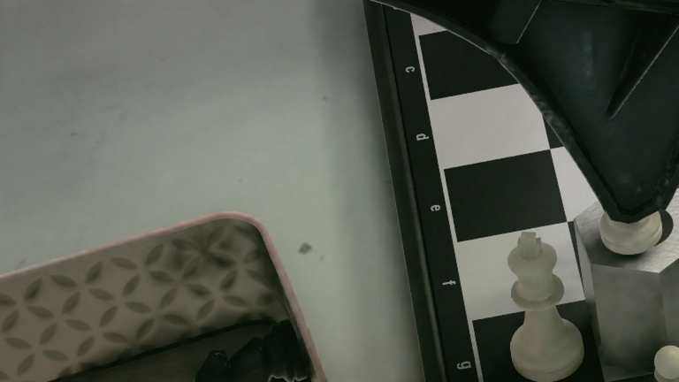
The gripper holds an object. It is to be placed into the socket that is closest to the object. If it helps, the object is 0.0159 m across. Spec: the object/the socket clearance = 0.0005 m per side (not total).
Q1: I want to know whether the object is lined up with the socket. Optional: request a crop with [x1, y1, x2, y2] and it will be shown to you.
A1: [539, 160, 679, 300]
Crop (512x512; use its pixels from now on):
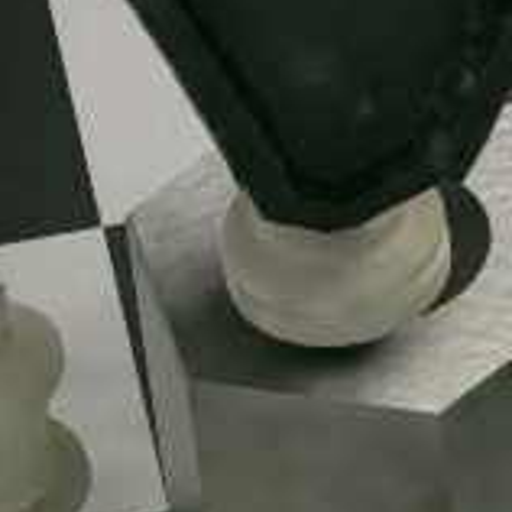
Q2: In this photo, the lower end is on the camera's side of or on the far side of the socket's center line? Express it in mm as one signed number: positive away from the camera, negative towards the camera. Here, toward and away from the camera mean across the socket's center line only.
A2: -5
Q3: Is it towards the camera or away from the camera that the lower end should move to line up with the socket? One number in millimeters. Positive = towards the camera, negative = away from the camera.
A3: -5
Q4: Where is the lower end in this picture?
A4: (339, 270)
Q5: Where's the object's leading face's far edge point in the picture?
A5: (329, 193)
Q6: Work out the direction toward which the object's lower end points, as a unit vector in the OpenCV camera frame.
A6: [0.19, 0.72, 0.66]
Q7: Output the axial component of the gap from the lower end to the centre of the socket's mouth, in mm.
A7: 3 mm
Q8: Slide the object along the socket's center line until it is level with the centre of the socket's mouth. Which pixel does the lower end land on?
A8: (343, 297)
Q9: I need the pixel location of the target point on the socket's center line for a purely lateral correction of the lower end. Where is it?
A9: (369, 215)
